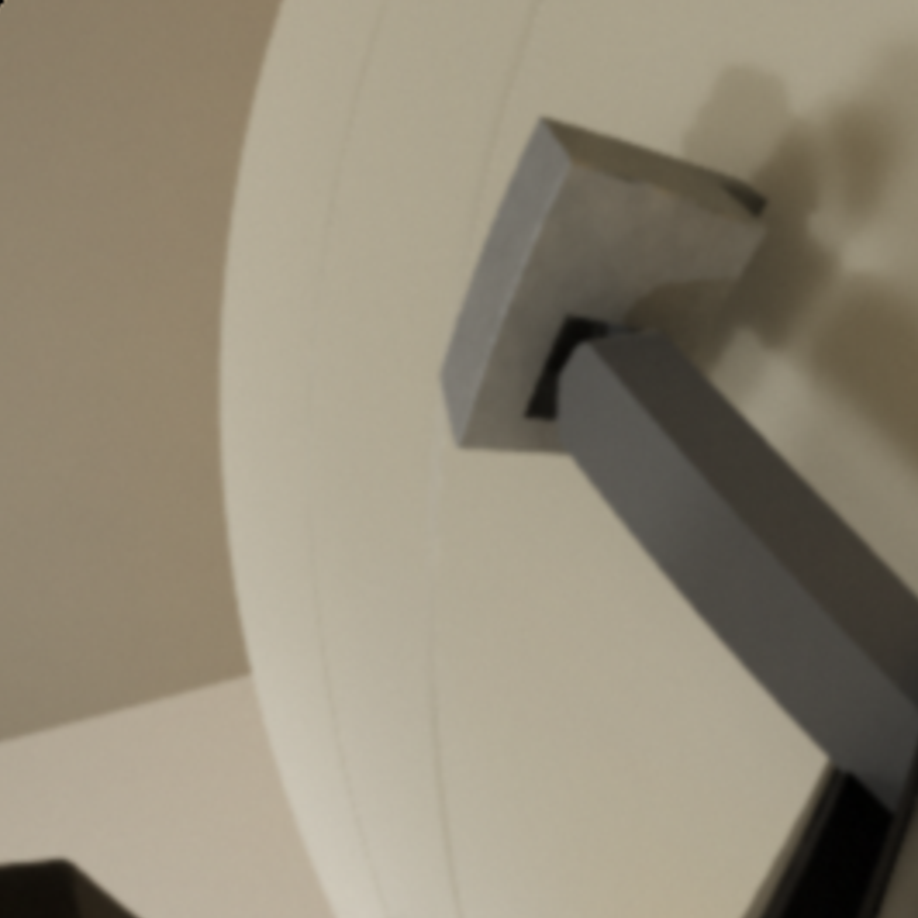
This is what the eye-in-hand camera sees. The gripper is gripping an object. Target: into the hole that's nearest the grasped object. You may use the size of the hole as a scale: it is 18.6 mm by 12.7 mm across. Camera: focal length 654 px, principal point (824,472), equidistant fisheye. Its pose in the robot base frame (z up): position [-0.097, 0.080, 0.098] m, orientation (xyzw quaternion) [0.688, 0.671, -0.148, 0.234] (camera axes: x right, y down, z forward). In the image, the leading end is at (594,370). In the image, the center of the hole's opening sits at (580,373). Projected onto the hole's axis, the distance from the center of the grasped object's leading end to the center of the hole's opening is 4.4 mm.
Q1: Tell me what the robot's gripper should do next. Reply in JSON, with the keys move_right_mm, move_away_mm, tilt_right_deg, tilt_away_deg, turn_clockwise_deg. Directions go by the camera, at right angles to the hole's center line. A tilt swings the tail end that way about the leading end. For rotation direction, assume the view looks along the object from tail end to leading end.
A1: {"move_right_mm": -2.0, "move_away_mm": 3.3, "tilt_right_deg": -10, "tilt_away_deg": -9, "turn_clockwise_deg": 11}
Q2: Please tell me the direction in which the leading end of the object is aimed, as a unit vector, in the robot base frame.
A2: [-0.67, -0.74, 0.02]
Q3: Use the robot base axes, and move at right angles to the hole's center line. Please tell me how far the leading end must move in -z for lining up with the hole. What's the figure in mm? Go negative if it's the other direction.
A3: 0.8
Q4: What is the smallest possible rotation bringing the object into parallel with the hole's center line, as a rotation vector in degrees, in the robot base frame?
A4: [10, -9, 0]
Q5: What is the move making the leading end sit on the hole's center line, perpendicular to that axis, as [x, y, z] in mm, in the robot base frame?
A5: [2.9, -2.4, -0.8]
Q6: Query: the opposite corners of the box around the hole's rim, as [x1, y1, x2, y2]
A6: [523, 314, 640, 423]
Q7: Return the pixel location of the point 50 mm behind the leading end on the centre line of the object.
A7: (833,639)
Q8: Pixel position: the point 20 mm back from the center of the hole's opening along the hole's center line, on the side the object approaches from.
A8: (626,464)
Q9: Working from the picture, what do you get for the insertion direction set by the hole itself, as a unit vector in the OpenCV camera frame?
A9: [-0.53, -0.69, 0.49]
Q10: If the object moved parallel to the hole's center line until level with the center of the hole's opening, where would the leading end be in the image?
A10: (585,352)
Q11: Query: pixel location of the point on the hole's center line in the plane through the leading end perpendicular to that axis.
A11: (589,391)
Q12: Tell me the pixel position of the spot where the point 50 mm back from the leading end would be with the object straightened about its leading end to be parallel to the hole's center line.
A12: (763,670)
